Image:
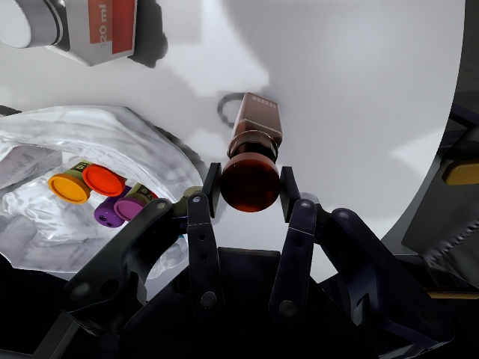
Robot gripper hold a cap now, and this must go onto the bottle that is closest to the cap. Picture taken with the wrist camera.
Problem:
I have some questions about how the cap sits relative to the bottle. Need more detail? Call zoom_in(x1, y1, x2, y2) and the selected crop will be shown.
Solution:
zoom_in(210, 130, 310, 230)
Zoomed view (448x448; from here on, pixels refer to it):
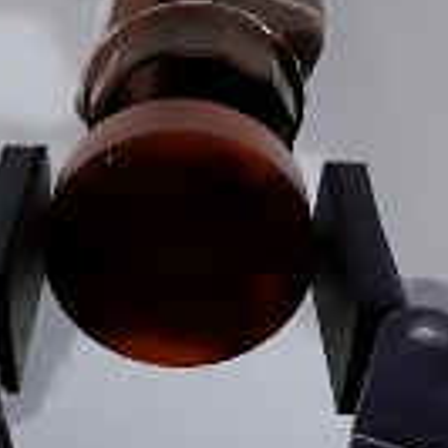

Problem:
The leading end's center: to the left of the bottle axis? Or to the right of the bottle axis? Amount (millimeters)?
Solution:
left, 0.6 mm

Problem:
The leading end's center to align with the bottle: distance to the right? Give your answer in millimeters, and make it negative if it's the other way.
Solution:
0.6

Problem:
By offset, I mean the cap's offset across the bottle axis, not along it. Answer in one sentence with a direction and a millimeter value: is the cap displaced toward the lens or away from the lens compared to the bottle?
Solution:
It is displaced 5.8 mm away from the lens.

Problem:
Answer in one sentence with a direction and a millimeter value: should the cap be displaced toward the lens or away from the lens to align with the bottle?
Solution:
It should be displaced 5.8 mm toward the lens.

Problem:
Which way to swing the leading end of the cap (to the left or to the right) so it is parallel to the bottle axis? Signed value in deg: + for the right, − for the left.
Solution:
1

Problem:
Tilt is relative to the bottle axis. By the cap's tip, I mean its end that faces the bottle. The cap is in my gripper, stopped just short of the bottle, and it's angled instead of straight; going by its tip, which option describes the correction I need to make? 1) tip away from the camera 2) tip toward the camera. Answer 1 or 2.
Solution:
2
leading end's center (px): x=179, y=218
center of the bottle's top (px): x=189, y=141
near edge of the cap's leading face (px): x=188, y=97
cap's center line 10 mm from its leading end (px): x=177, y=246
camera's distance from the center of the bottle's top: 16.5 cm
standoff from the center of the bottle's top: 15.2 mm
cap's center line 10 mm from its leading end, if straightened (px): x=175, y=257
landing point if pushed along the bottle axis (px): x=183, y=167
